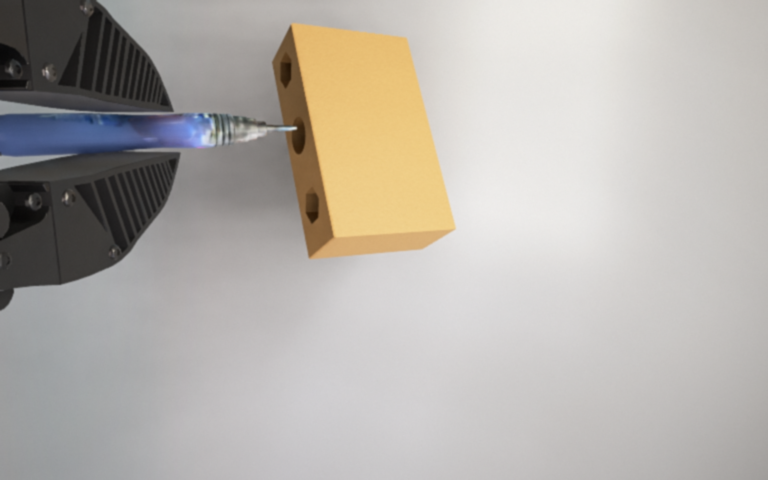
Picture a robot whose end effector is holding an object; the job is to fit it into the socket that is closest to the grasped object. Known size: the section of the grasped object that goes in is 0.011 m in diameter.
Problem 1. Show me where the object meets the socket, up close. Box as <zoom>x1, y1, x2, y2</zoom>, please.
<zoom>160, 50, 360, 250</zoom>
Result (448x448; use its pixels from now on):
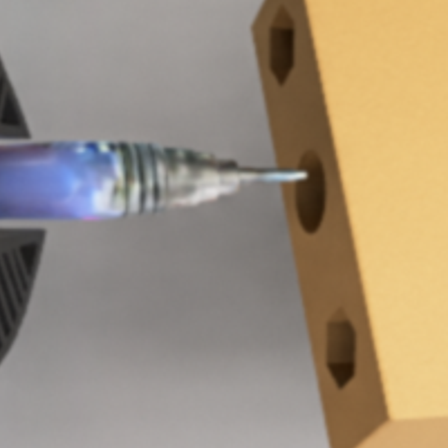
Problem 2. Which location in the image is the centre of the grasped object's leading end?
(306, 174)
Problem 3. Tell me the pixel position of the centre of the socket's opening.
(310, 192)
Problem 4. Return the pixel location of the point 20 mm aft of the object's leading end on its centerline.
(175, 177)
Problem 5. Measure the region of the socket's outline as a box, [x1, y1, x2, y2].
[295, 149, 325, 234]
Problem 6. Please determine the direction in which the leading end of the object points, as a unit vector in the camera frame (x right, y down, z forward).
[0.91, -0.11, 0.41]
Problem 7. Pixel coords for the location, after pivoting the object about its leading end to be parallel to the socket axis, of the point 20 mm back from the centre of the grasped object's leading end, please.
(178, 170)
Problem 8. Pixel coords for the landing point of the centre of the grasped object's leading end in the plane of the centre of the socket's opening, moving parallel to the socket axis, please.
(327, 175)
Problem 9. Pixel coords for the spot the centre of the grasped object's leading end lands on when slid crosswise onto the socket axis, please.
(290, 191)
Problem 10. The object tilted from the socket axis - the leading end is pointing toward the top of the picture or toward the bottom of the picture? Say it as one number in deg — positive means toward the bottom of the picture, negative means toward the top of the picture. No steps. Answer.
-3
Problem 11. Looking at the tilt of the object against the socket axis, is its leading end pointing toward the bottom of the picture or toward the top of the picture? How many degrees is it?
3 degrees up
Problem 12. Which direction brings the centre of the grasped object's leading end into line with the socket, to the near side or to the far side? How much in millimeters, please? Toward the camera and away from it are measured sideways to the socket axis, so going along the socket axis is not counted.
7 mm to the far side
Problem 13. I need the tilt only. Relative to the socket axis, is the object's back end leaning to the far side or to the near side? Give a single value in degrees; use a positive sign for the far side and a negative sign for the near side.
5
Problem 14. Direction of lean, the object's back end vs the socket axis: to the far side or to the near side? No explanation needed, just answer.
far side
